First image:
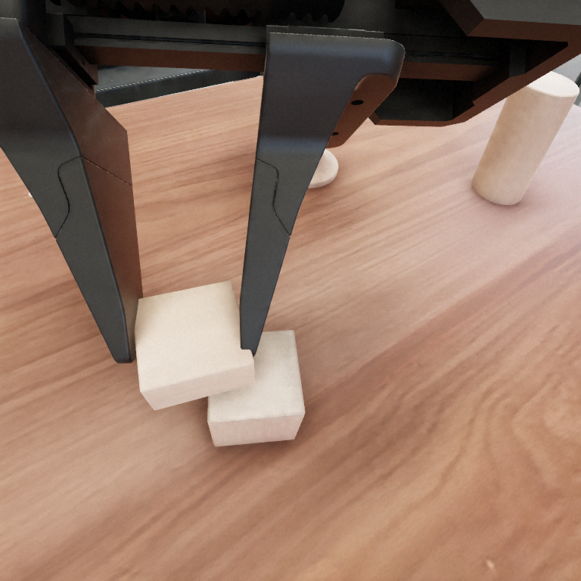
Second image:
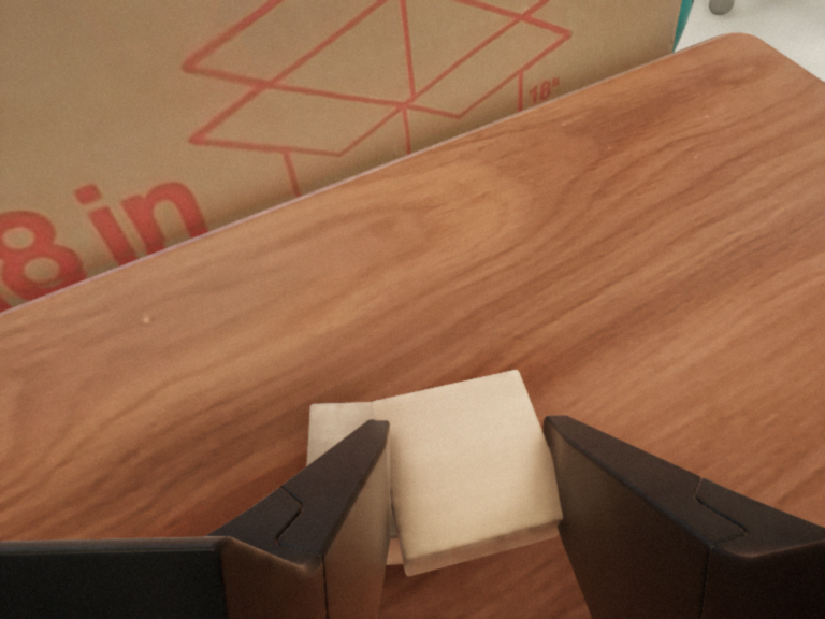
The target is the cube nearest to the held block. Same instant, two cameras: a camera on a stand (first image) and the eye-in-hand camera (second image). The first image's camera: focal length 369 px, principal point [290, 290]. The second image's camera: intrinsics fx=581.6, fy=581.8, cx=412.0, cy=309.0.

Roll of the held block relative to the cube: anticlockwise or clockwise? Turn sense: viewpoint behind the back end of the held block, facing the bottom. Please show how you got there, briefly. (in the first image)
Across its bottom, its midline runs from [148, 366] to [243, 342]
Matched to the cube, that would run from [148, 357] to [244, 351]
So it's rolled about 12° anticlockwise
Answer: anticlockwise
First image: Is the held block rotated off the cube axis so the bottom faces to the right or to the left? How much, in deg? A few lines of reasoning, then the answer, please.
Bottom at [197, 354]
10 mm back along its center line: [193, 338]
If it were straight, that would be at [193, 338]
The difference has a component of 0.2 px to the left
At about 3.63 px/mm, that's 0.2 / 3.63 = 0.1 mm
Its back end leans asin(0.1 / 10) = 1° that way, so its bottom points to the right
Answer: 1° right
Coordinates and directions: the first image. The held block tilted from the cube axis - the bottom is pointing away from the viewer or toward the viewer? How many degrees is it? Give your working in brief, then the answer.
If it were straight, the held block would be seen about 28° from end-on
It's seen about 27° from end-on
Its back end leans 28 - 27 = 1° toward the viewer, so its bottom points away from the viewer
Answer: 1° away
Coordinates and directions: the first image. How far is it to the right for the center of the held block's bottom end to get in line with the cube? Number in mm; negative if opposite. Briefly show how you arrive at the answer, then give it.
Bottom at [197, 354], cube at [254, 371]
Gap along the axis ≈ 3.8 mm
Pushed straight on, it lands at [198, 359]
Its miss has a component of 53.7 px to the left
Scale that way ≈ 3.24 px/mm
Offset = 53.7 / 3.24 = 16.6 mm
Answer: +16.6
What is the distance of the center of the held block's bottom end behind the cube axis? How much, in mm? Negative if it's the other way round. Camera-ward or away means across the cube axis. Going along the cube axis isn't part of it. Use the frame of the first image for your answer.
+7.3
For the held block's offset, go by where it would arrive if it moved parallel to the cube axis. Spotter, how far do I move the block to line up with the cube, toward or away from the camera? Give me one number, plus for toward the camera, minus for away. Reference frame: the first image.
+7.3 mm
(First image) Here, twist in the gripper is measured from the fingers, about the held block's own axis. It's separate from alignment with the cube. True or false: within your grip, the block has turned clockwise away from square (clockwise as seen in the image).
False
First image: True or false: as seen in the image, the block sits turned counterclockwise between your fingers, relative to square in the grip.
True
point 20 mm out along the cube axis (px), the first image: [254, 340]
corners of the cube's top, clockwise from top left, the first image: [208, 333], [294, 328], [306, 414], [206, 422]
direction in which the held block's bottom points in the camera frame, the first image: [-0.08, 0.58, 0.81]
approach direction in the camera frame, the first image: [-0.08, 0.59, 0.80]
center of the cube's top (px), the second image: [374, 465]
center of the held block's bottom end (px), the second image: [461, 482]
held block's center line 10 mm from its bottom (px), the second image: [464, 465]
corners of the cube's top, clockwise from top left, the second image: [309, 402], [440, 397], [449, 537], [300, 542]
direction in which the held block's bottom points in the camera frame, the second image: [0.01, 0.56, 0.83]
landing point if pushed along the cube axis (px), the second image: [460, 488]
